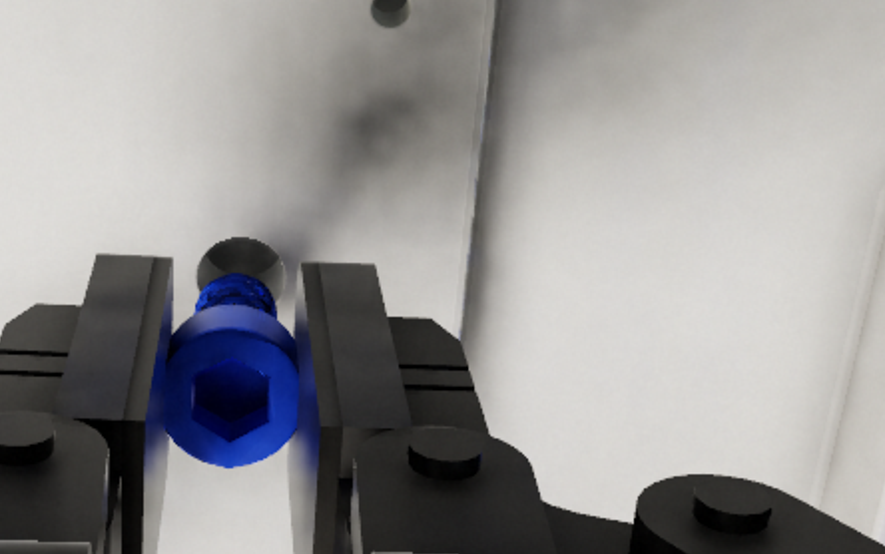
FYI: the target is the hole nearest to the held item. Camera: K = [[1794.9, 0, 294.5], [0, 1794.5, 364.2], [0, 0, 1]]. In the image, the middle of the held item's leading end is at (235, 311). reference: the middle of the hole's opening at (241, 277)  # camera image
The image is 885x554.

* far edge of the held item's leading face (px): (233, 350)
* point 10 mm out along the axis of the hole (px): (238, 325)
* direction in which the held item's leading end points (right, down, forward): [-0.01, -0.30, 0.95]
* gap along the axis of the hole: 3.1 mm
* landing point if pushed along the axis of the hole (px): (236, 296)
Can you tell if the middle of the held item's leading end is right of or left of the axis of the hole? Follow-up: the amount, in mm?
left, 0.3 mm
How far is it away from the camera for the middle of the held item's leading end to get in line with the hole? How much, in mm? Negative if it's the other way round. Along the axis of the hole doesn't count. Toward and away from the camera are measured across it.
-2.2
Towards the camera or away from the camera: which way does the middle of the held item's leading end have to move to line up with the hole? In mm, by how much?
towards, 2.2 mm
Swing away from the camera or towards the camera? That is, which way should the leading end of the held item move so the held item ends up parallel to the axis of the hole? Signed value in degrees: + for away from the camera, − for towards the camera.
-13
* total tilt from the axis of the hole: 13°
